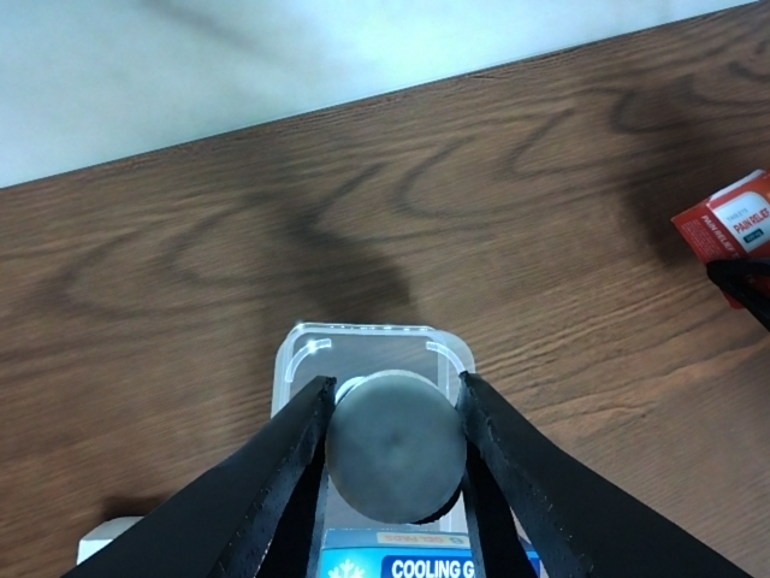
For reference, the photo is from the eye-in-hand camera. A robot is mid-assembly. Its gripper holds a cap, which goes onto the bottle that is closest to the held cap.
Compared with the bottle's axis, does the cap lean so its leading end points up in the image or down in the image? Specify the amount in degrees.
2° up
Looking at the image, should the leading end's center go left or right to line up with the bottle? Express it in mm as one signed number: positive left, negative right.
-7.2
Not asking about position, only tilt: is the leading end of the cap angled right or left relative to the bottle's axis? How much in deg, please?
8° right
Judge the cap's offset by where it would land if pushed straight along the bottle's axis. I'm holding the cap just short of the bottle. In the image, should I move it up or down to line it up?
down
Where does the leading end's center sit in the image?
(395, 432)
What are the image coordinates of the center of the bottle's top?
(419, 474)
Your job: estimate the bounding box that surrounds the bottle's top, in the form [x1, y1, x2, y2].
[371, 424, 465, 527]
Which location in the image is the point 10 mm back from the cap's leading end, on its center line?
(395, 442)
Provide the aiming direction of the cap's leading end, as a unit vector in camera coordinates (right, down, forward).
[0.03, 0.15, 0.99]
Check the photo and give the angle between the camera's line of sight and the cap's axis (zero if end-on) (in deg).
12
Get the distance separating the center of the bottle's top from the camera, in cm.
11.0 cm
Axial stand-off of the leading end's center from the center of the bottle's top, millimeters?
7.0 mm
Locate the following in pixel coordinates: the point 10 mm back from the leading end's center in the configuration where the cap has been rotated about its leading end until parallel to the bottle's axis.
(401, 441)
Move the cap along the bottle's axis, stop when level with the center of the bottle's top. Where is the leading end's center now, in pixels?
(391, 427)
